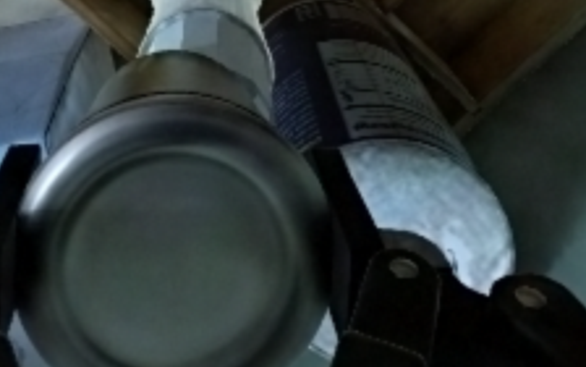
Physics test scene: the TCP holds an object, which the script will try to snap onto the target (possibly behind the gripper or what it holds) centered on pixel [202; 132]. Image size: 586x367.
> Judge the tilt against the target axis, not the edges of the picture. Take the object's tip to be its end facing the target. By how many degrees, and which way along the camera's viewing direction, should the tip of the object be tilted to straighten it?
7° toward the camera
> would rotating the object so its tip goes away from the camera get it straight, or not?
no
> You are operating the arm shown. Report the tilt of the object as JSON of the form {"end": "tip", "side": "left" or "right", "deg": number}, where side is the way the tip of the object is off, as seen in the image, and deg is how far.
{"end": "tip", "side": "left", "deg": 3}
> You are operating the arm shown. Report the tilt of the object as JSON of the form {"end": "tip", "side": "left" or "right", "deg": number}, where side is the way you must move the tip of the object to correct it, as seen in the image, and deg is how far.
{"end": "tip", "side": "right", "deg": 3}
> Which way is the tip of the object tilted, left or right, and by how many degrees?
Left, 3 degrees
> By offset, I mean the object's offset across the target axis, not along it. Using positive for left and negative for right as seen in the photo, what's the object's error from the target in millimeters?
+8.3 mm
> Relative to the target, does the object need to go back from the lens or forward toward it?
Back from the lens, 1.8 mm.
